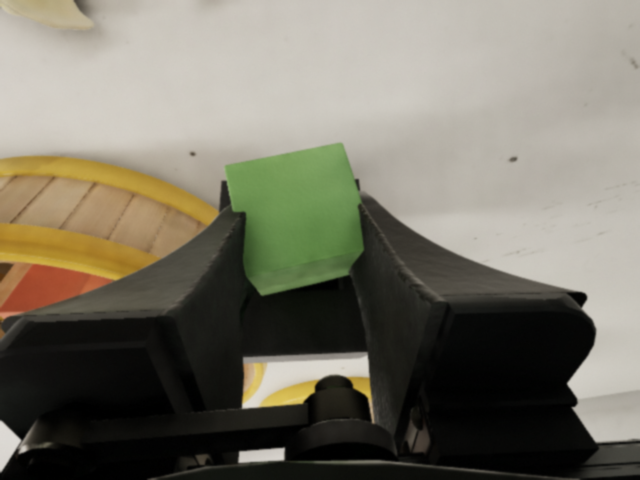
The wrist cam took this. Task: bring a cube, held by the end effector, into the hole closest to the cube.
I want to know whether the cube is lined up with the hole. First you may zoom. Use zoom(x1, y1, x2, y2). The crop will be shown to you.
zoom(200, 110, 410, 320)
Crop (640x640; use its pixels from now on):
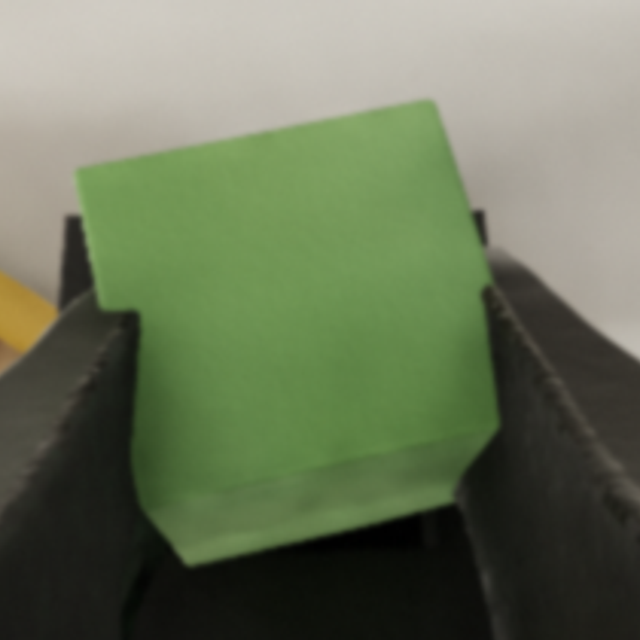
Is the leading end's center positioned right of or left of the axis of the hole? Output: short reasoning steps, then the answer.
Leading end at (299, 399), hole at (273, 404)
Gap along the axis ≈ 1.9 mm
Pushed straight in, it lands at (299, 405)
Its miss has a component of 26.0 px right
Scale that way ≈ 8.12 px/mm
Offset = 26.0 / 8.12 = 3.2 mm
So: Right
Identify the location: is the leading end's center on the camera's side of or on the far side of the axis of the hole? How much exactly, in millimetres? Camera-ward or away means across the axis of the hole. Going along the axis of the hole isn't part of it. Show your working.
Leading end at (299, 399), hole at (273, 404)
Gap along the axis ≈ 1.9 mm
Pushed straight in, it lands at (299, 405)
Its miss has a component of 2.6 px towards the camera
Scale that way ≈ 7.47 px/mm
Offset = 2.6 / 7.47 = 0.3 mm
So: 0.3 mm to the camera's side
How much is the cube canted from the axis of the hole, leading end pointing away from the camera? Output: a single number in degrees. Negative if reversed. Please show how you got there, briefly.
If it were straight, the cube would be seen about 23° from end-on
It's seen about 17° from end-on
Its tail end leans 23 - 17 = 6° towards the camera, so its leading end points away from the camera
So: 6
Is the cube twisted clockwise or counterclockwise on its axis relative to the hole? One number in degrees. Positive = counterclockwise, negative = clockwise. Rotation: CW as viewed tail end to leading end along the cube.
13
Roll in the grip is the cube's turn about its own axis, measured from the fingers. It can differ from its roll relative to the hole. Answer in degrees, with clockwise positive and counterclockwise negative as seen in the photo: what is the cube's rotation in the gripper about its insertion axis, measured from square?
-13°
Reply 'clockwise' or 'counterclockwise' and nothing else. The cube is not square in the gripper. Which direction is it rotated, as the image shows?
counterclockwise
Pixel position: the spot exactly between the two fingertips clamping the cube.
(314, 352)
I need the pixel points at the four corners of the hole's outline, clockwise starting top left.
(123, 275), (417, 271), (438, 546), (107, 557)
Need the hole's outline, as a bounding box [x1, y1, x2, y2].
[107, 271, 438, 557]
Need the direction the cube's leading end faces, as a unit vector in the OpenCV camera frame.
[-0.04, 0.30, 0.95]
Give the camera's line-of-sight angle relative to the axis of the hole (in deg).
23
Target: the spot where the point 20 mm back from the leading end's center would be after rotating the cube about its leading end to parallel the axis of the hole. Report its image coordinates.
(297, 324)
